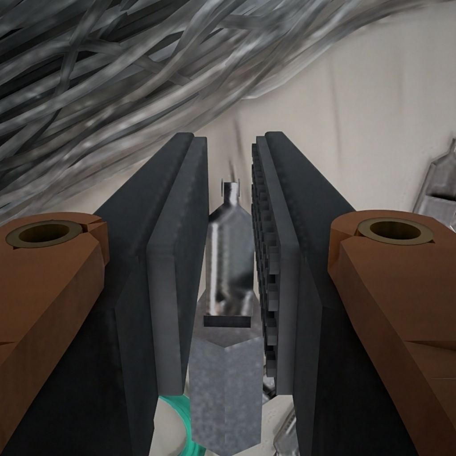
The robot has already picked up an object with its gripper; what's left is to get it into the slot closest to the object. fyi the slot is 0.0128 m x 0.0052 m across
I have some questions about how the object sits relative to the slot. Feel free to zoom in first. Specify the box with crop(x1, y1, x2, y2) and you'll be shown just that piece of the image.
crop(90, 120, 320, 350)
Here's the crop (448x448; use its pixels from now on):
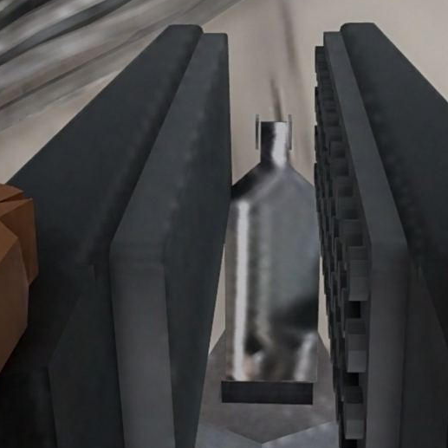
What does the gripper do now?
Tilt the object's back end 4.3 degrees nearer to the camera, pivoting on its leading end. Turn it 2.8 degrees clockwise, as seen from its back end. Move the object 0.7 mm to the left. Then guide it straight in.
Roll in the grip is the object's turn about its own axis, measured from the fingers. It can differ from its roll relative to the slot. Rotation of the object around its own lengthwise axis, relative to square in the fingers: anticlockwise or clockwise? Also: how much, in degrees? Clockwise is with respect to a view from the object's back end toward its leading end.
anticlockwise, 1.0 degrees
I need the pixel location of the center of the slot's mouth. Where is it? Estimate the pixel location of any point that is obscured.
[266, 392]
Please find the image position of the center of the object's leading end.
[271, 373]
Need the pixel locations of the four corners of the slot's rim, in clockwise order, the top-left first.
[221, 380], [313, 383], [313, 405], [217, 402]
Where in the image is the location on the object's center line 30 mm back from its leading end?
[273, 157]
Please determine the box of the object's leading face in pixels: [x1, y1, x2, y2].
[225, 364, 317, 381]
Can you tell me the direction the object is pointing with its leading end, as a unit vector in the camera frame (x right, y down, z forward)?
[-0.01, 0.95, 0.31]
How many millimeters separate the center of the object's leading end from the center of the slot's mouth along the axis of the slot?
2.8 mm
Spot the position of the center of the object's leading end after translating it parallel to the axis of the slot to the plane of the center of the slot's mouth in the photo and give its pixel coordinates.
[271, 390]
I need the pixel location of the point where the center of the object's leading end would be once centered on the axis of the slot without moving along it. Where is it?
[266, 375]
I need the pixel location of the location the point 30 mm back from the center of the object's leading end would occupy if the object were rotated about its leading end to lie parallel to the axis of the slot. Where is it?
[271, 163]
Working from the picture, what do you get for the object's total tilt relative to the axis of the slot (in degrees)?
4.3 degrees
